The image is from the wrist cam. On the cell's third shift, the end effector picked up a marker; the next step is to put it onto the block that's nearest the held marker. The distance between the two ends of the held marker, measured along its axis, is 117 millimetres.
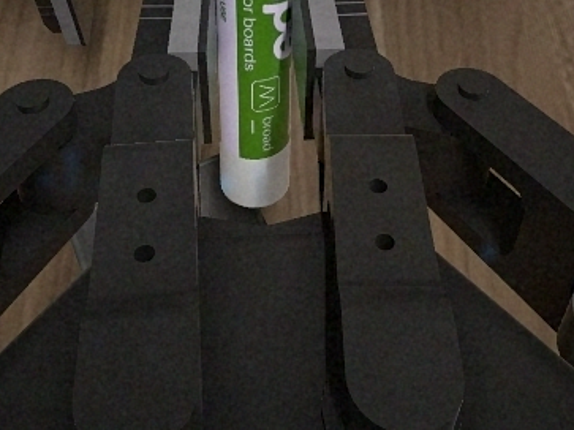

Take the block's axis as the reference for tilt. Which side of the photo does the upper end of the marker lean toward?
The right.
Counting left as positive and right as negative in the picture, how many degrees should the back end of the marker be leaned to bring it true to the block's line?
2°
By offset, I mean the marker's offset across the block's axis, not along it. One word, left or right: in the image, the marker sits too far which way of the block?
right
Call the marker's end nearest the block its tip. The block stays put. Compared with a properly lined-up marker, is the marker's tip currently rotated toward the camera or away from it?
The tip is rotated 14° toward the camera.
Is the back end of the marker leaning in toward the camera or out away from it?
away
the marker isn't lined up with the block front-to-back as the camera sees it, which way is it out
back, away from the camera
